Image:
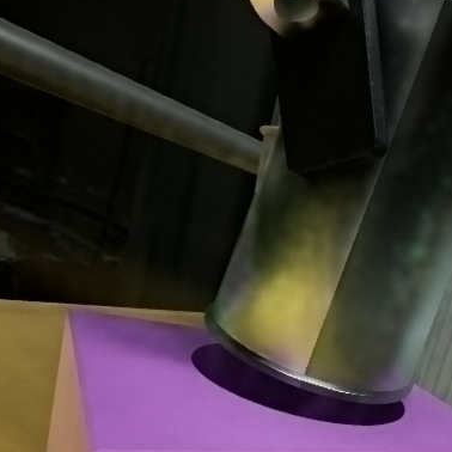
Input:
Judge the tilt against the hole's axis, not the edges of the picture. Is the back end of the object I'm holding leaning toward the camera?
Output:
Yes.
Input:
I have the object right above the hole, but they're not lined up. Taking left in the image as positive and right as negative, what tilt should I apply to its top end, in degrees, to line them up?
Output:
5°
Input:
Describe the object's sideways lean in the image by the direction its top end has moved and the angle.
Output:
Right, 5°
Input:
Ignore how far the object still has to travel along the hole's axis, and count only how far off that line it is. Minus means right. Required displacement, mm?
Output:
0.6 mm
